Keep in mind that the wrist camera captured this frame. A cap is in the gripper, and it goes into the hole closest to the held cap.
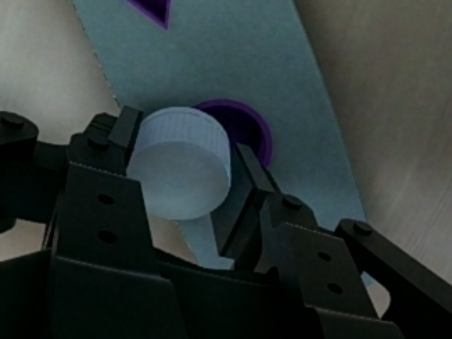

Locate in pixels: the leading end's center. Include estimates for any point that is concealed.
(180, 148)
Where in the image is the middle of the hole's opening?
(219, 150)
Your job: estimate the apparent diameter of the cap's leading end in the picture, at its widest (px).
96 px
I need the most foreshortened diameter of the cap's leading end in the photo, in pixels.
78 px
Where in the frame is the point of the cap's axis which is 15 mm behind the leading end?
(177, 178)
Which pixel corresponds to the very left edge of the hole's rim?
(173, 152)
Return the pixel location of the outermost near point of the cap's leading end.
(176, 106)
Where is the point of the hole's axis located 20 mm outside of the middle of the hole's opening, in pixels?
(223, 174)
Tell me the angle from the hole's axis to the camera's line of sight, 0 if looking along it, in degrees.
22°
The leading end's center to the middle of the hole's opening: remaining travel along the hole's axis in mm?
10.5 mm
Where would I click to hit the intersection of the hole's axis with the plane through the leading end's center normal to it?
(221, 162)
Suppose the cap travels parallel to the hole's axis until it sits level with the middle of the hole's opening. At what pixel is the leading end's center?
(181, 137)
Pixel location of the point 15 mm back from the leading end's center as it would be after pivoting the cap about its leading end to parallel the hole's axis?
(179, 167)
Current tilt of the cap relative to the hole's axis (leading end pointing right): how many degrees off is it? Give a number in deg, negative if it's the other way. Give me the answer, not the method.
3
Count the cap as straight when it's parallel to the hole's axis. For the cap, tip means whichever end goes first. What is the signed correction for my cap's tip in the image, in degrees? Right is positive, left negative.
-3°
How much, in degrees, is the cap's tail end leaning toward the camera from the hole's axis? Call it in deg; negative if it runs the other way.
-14
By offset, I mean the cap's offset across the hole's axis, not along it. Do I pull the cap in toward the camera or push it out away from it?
Push it out away from the camera, 5.5 mm.
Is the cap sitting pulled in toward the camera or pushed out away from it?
Pulled in toward the camera, 5.5 mm.
